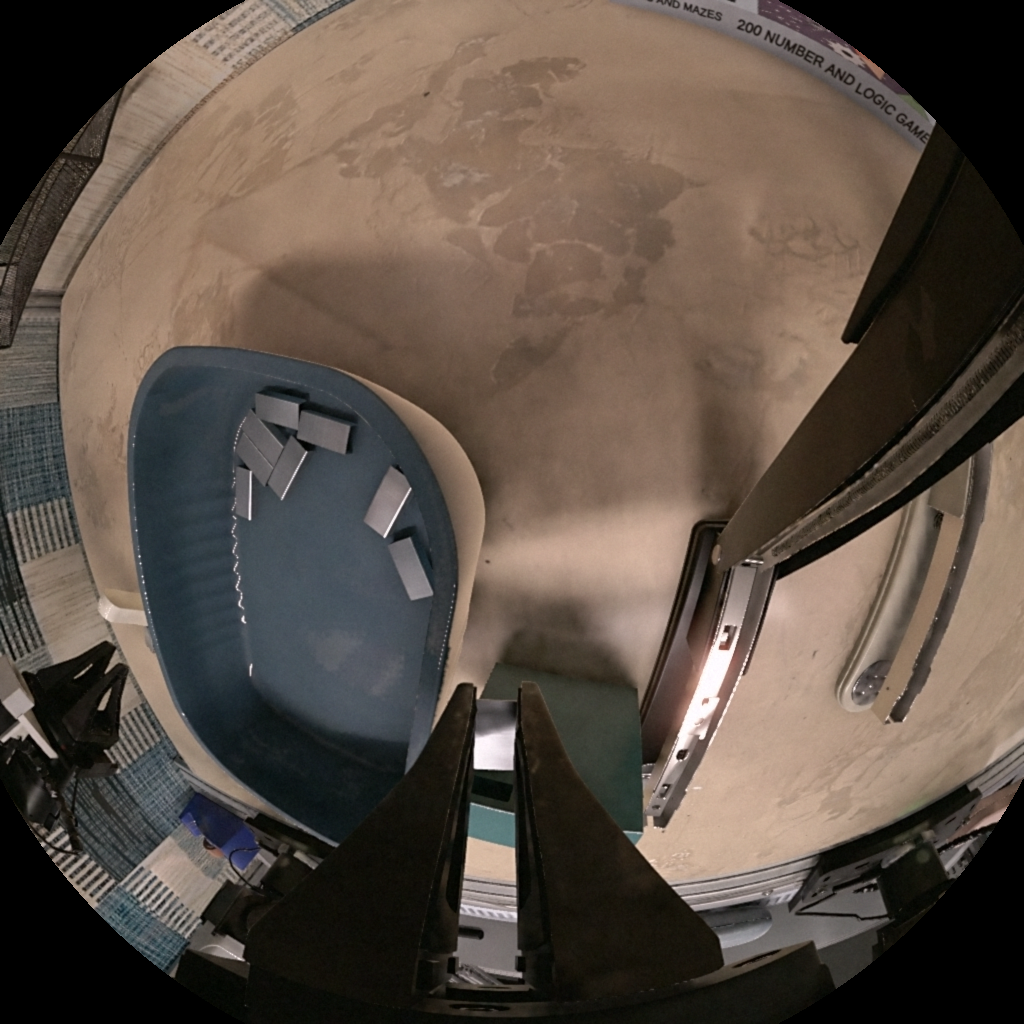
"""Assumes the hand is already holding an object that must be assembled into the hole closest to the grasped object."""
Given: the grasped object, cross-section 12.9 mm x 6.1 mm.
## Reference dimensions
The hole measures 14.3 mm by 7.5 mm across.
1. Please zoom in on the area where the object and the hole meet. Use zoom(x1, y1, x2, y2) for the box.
zoom(400, 650, 590, 840)
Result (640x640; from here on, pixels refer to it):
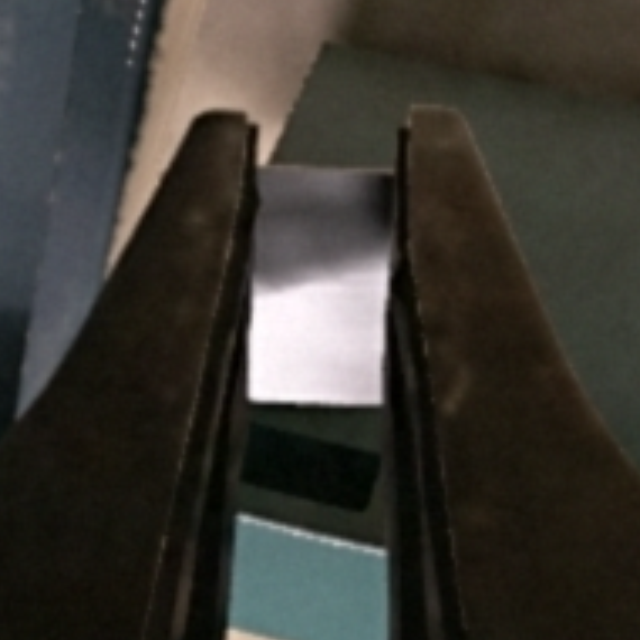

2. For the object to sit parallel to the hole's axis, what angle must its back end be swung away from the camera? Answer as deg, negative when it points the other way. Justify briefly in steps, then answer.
Leading end at (320, 377)
20 mm back along its center line: (328, 210)
If it were straight, that would be at (342, 226)
The difference has a component of 14.8 px further from the camera
At about 8.6 px/mm, that's 14.8 / 8.6 = 1.7 mm
Its back end leans asin(1.7 / 20) = 5° that way, so its leading end points nearer to the camera
Answer: -5

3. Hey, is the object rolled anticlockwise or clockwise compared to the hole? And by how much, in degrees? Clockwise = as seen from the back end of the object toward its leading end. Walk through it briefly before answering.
Across its leading end, its midline runs from (246, 374) to (395, 379)
Matched to the hole, that would run from (249, 362) to (393, 391)
So it's rolled about 13° anticlockwise
Answer: Anticlockwise, 13°

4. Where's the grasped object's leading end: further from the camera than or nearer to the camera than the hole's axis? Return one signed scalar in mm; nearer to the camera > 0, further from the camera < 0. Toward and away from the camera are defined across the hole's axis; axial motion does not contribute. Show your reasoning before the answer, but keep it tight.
Leading end at (320, 377), hole at (300, 465)
Gap along the axis ≈ 14.4 mm
Pushed straight in, it lands at (307, 465)
Its miss has a component of 1.2 px further from the camera
Scale that way ≈ 8.14 px/mm
Offset = 1.2 / 8.14 = 0.1 mm
Answer: -0.1

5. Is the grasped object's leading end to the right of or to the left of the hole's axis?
Right
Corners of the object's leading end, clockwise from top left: (248, 350), (393, 356), (396, 404), (244, 398)
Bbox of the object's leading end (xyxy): [244, 350, 396, 404]
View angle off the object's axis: 43°
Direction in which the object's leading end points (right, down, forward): [-0.05, 0.98, 0.18]
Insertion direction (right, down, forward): [-0.11, 0.96, 0.27]
